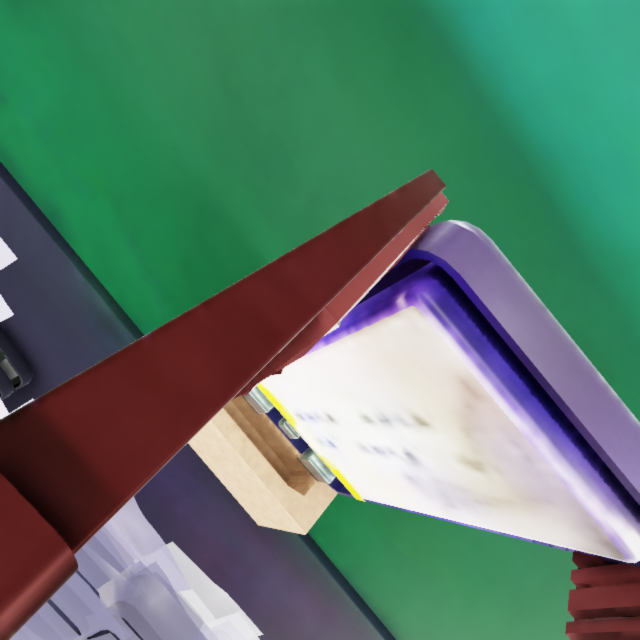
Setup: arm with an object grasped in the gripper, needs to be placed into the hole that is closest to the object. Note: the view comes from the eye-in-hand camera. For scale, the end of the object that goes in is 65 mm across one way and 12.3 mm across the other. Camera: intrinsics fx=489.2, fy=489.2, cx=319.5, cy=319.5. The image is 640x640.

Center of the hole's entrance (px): (263, 431)
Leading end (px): (287, 426)
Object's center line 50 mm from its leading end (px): (337, 421)
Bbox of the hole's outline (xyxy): [206, 367, 316, 492]
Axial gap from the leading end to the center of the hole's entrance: 24.3 mm
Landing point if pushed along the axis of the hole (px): (262, 430)
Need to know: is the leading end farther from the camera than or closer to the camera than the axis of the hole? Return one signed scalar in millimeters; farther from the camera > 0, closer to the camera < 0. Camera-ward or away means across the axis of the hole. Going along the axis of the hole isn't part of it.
-0.4
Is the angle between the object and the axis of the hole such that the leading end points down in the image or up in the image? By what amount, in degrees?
Up, 2 degrees
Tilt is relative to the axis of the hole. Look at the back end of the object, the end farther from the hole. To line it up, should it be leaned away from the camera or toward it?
Away
